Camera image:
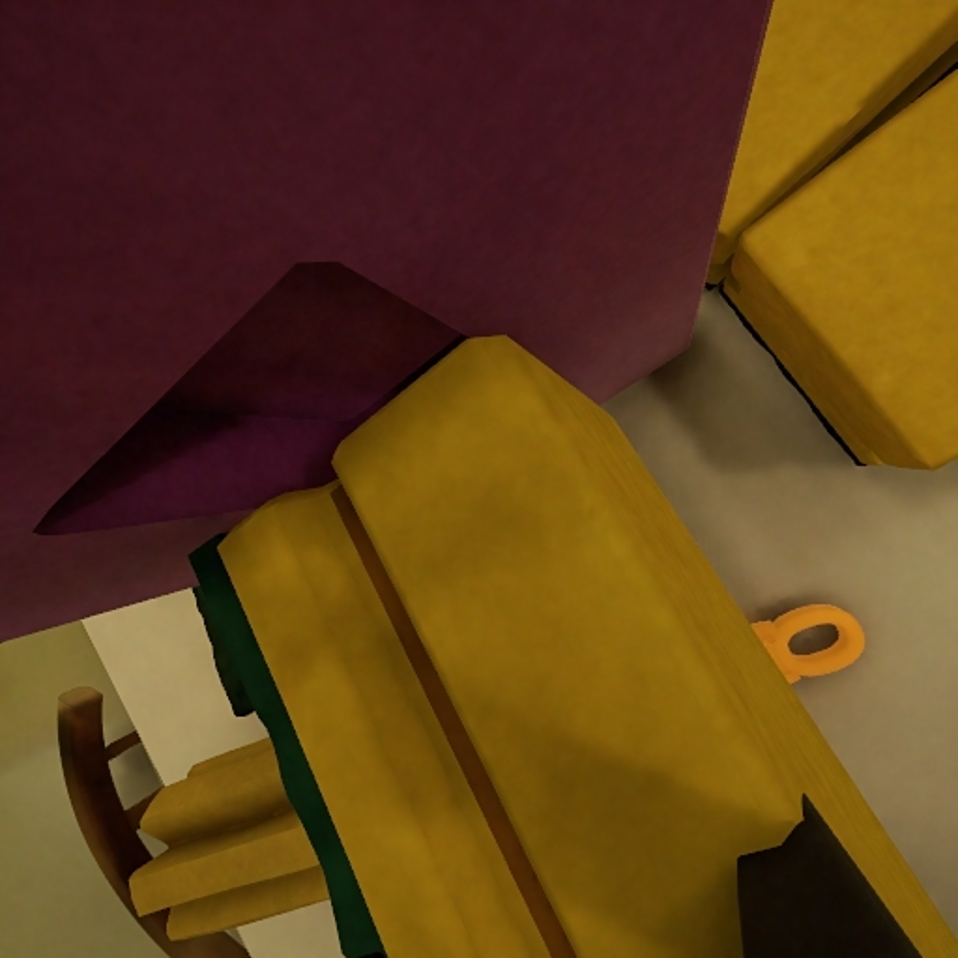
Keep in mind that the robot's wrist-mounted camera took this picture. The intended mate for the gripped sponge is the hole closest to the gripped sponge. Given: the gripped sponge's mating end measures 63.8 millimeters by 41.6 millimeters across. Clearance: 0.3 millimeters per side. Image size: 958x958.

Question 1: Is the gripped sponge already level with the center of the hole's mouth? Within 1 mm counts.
no
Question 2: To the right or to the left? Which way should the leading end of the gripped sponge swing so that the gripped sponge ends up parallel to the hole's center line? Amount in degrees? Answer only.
1° left
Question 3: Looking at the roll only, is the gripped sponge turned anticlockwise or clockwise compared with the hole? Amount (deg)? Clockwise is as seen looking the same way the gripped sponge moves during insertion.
1° anticlockwise
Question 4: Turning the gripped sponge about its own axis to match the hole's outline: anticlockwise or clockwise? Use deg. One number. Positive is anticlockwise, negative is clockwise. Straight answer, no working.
-1
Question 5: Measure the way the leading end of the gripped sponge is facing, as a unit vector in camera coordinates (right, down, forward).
[-0.48, -0.85, 0.22]
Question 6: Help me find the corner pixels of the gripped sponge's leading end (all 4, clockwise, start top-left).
(181, 550), (470, 303), (607, 411), (454, 512)
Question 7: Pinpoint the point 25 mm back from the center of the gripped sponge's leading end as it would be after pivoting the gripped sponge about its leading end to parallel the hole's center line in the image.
(542, 608)
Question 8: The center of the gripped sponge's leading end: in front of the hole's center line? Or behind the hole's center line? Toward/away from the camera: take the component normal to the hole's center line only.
behind
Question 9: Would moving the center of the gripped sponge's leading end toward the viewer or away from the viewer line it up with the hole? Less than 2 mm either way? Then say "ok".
toward
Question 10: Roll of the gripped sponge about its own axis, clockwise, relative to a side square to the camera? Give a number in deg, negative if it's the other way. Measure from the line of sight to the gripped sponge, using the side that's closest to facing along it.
-22
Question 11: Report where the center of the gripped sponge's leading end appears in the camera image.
(457, 460)
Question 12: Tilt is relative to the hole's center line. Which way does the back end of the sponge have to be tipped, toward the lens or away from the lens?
Away from the lens
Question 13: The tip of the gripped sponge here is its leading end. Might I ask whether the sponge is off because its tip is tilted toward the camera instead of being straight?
No
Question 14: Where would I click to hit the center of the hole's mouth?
(366, 434)
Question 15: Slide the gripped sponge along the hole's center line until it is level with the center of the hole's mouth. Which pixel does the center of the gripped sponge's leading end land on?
(428, 409)
